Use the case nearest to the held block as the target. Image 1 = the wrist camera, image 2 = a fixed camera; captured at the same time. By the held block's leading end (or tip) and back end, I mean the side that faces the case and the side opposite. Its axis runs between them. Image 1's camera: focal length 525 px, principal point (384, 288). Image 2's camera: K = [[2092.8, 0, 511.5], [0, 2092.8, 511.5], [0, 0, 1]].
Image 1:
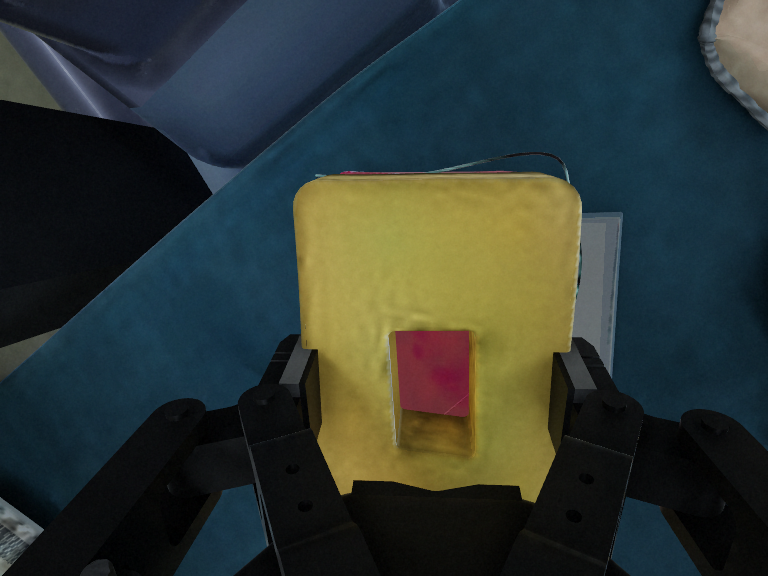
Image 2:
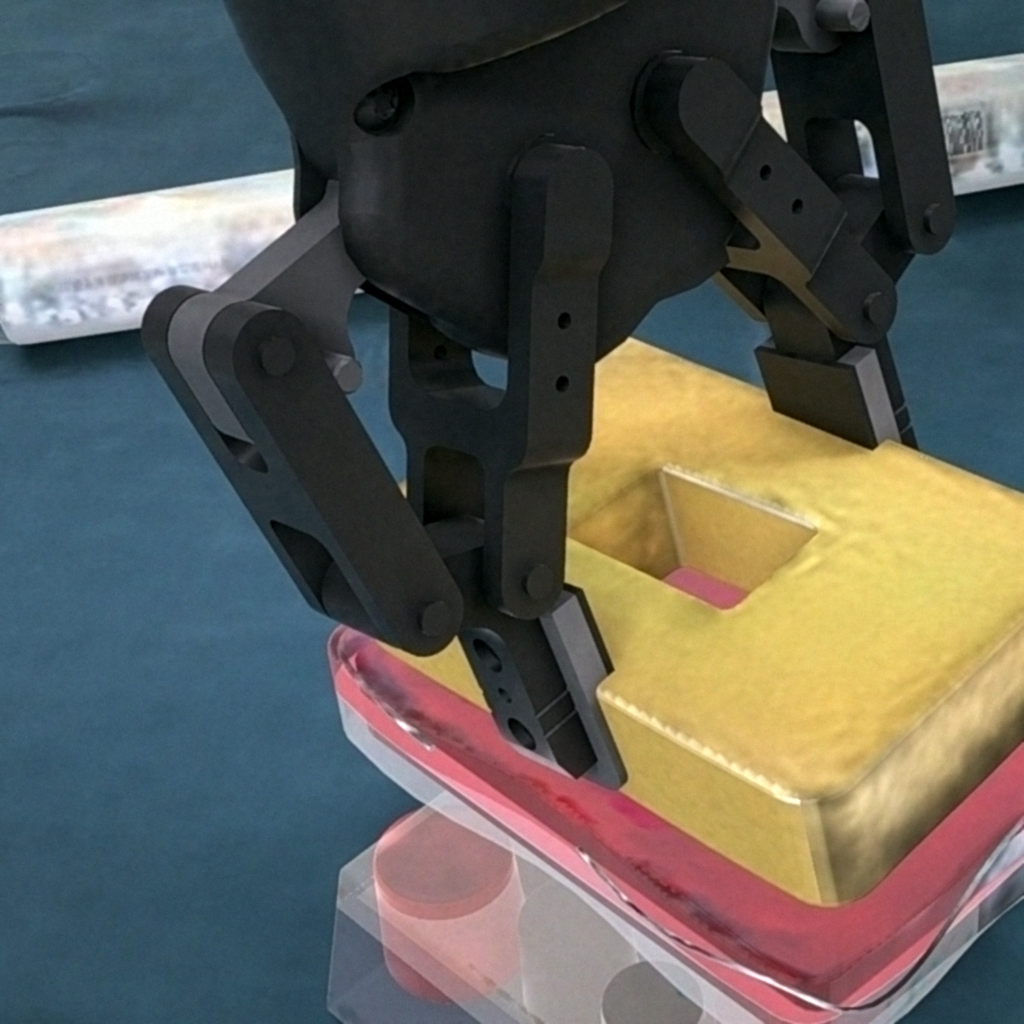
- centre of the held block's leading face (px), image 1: (432, 356)
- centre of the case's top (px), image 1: (435, 361)
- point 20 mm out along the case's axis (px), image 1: (430, 383)
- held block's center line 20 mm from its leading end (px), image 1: (432, 384)
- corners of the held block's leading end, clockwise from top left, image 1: (310, 174), (562, 170), (537, 512), (328, 504)
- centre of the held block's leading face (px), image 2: (719, 640)
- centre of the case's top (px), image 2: (698, 672)
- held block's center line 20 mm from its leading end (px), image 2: (699, 553)
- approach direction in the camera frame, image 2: [0.10, 0.78, 0.62]
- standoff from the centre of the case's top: 11 mm
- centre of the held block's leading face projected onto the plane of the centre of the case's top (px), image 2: (722, 685)
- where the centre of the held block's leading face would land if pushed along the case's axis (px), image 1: (435, 346)
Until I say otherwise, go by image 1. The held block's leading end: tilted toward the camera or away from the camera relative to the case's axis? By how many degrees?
toward, 4°
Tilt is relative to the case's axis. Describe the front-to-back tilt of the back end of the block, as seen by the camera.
Leaning away from the camera
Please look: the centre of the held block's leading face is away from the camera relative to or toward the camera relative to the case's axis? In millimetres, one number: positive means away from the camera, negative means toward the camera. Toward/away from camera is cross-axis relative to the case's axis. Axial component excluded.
-5
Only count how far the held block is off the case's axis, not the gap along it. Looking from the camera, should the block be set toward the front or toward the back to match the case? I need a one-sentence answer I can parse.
It should be set toward the back.
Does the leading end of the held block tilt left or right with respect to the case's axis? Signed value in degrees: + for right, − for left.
-7
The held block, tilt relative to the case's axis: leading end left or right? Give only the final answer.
left
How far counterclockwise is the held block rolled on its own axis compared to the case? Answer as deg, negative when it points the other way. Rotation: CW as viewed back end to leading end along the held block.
0
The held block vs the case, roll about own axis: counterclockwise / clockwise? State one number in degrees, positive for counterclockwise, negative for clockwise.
0
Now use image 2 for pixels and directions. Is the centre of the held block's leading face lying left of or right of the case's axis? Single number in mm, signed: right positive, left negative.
+4
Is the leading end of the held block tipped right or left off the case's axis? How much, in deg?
right, 8°
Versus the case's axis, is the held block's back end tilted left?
yes
